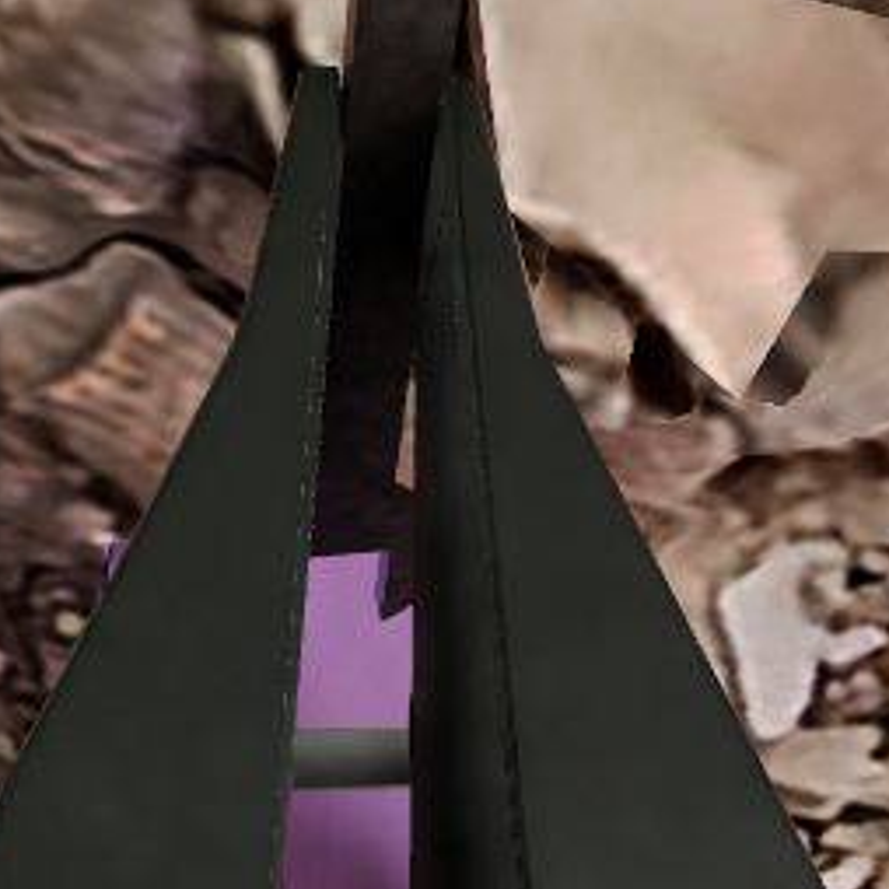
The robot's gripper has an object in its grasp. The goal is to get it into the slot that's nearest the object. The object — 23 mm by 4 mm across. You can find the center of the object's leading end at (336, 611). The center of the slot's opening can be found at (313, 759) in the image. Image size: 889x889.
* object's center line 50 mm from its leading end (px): (370, 305)
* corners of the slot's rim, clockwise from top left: (203, 734), (420, 729), (427, 784), (200, 790)
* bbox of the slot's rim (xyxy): [200, 729, 427, 790]
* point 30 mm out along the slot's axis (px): (317, 564)
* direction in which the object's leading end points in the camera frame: [-0.07, 0.82, 0.57]
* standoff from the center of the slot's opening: 22.9 mm
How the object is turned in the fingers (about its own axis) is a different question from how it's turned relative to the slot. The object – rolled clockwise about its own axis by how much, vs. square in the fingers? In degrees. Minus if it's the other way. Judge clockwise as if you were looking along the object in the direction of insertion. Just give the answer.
-8
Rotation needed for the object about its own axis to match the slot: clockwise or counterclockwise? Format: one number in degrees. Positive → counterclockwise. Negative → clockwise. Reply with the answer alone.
-7
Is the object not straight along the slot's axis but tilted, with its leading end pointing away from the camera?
yes
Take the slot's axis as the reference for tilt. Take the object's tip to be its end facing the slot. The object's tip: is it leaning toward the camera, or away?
away
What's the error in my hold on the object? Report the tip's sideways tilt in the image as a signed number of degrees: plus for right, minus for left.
-3°
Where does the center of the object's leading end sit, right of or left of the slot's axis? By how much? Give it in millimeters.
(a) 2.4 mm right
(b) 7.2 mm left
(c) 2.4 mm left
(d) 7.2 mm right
a
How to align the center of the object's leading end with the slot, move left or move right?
left
